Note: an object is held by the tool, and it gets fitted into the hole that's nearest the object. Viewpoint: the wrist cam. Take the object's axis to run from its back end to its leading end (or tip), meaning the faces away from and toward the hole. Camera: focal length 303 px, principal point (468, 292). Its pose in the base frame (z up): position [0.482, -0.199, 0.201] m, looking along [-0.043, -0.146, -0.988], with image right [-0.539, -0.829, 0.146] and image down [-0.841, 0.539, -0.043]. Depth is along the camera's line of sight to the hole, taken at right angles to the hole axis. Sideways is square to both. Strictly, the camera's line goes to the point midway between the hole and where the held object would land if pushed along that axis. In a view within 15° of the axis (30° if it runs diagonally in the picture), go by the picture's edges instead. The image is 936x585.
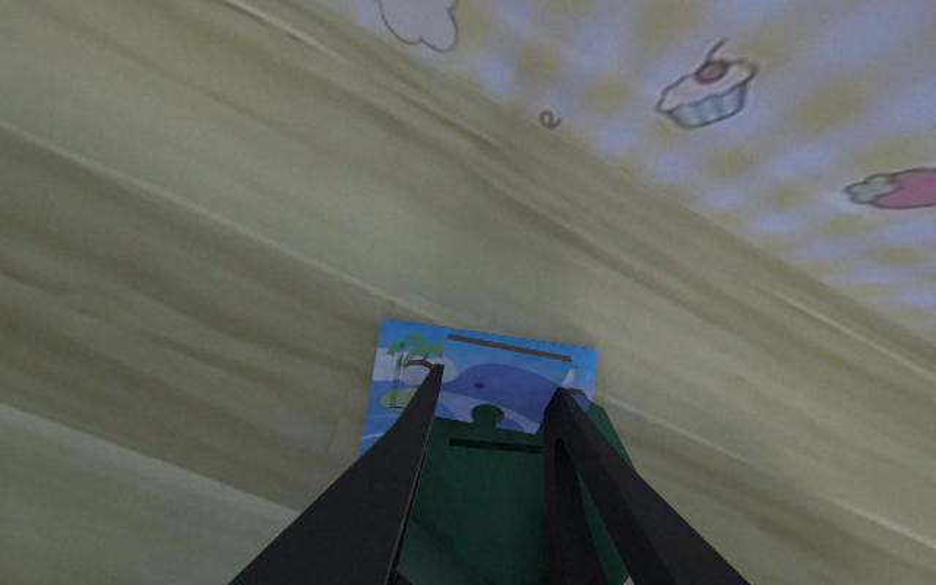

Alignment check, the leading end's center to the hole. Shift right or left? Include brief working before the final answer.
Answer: Leading end at (483, 421), hole at (530, 449)
Gap along the axis ≈ 11.0 mm
Pushed straight in, it lands at (477, 439)
Its miss has a component of 52.5 px left
Scale that way ≈ 2.63 px/mm
Offset = 52.5 / 2.63 = 20.0 mm
=> right
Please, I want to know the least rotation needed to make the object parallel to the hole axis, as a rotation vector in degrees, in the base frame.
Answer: [3, 2, -1]
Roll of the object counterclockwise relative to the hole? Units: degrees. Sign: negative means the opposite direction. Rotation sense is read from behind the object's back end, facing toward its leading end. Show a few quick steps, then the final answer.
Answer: Across its leading end, its midline runs from (432, 412) to (534, 430)
Matched to the hole, that would run from (431, 417) to (533, 425)
So it's rolled about 6° clockwise
=> -6
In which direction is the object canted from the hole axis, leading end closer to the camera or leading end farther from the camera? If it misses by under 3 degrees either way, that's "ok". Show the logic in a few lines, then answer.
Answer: If it were straight, the object would be seen about 39° from end-on
It's seen about 35° from end-on
Its back end leans 39 - 35 = 4° closer to the camera, so its leading end points farther from the camera
=> farther
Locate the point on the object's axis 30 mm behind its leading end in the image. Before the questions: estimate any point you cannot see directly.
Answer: (502, 368)
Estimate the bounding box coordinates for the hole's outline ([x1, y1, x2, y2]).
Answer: [449, 437, 606, 459]
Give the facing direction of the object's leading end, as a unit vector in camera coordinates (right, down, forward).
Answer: [-0.18, 0.81, 0.55]
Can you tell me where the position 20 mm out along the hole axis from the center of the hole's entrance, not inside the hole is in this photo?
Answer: (546, 417)
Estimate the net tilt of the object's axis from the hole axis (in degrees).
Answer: 4 degrees
